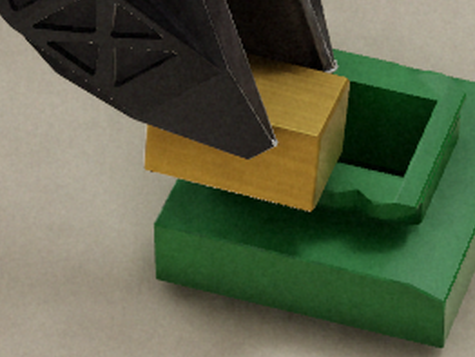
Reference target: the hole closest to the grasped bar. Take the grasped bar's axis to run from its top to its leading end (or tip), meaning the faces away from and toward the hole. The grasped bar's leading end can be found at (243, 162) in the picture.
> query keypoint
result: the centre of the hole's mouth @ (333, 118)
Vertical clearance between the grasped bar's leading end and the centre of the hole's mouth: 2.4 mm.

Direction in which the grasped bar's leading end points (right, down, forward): [-0.10, 0.79, 0.61]
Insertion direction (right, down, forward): [-0.03, 0.72, 0.69]
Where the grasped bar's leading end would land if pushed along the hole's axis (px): (243, 173)

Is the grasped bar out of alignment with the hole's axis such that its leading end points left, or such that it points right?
Left

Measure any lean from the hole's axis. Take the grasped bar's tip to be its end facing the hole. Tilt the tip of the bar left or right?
Right

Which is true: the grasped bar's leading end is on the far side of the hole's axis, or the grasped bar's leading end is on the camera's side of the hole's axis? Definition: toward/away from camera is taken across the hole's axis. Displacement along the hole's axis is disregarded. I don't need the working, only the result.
Camera's side

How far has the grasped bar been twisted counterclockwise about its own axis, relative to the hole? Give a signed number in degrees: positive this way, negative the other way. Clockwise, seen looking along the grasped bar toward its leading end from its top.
1

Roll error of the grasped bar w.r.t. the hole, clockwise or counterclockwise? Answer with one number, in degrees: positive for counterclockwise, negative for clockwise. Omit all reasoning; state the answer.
1

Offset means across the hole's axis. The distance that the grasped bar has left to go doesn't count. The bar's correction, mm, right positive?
13.3 mm

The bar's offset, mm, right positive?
-13.3 mm

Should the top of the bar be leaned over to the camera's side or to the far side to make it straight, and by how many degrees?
To the camera's side, 6 degrees.

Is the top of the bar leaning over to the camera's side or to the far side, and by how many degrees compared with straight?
To the far side, 6 degrees.
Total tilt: 7°
